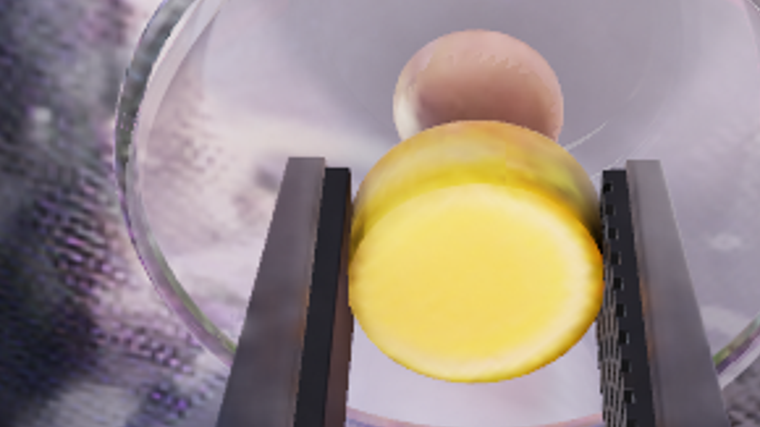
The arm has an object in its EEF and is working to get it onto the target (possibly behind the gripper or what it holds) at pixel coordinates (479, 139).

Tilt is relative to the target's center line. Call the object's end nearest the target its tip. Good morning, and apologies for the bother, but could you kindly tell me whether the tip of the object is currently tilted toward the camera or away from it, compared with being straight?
Away
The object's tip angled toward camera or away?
away
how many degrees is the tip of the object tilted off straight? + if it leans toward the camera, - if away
-2.7°
